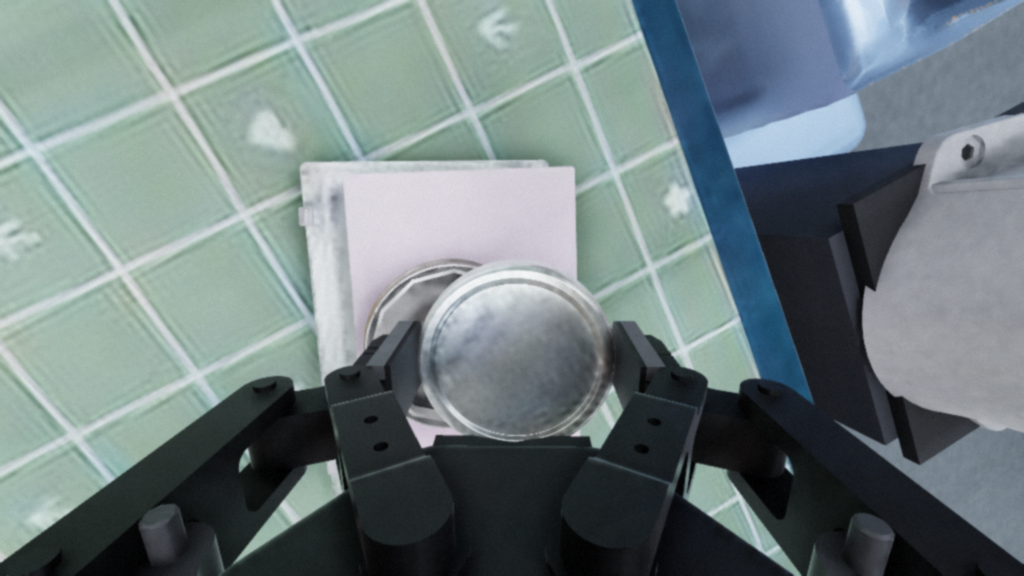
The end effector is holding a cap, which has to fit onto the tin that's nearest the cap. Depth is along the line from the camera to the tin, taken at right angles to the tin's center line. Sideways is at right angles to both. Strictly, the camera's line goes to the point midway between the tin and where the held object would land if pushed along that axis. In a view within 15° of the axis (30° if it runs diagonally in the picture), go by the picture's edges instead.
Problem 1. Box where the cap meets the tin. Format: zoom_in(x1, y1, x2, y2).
zoom_in(250, 110, 690, 550)
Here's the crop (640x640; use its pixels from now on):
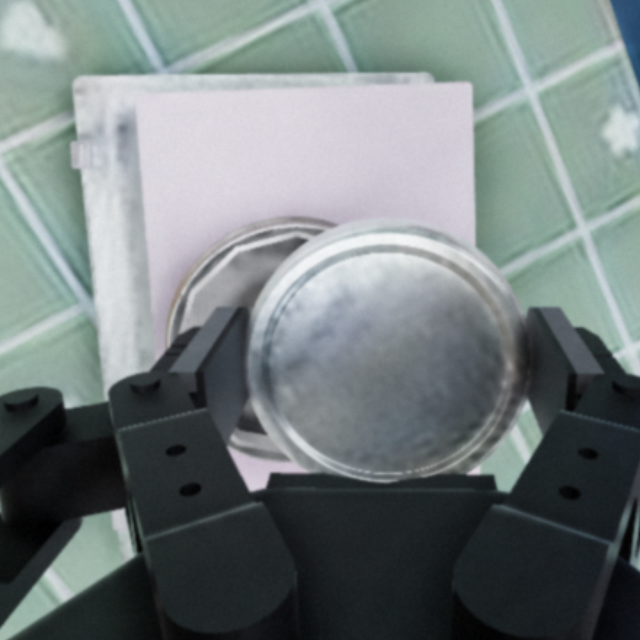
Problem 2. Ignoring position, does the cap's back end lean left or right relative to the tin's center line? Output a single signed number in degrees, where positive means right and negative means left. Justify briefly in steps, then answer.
Leading end at (387, 353)
10 mm back along its center line: (386, 370)
If it were straight, that would be at (397, 367)
The difference has a component of 10.4 px left
At about 4.41 px/mm, that's 10.4 / 4.41 = 2.4 mm
Its back end leans asin(2.4 / 10) = 14° that way, so its leading end points right
Final answer: -14
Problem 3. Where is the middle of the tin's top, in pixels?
(296, 347)
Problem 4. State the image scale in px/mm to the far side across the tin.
3.7
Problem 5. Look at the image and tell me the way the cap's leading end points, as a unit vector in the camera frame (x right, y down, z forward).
[0.02, -0.23, 0.97]
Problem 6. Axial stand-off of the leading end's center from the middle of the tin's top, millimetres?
15.3 mm
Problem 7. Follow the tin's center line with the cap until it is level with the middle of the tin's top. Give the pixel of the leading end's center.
(374, 335)
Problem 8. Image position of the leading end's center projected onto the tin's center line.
(301, 366)
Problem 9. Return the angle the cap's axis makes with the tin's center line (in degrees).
14°
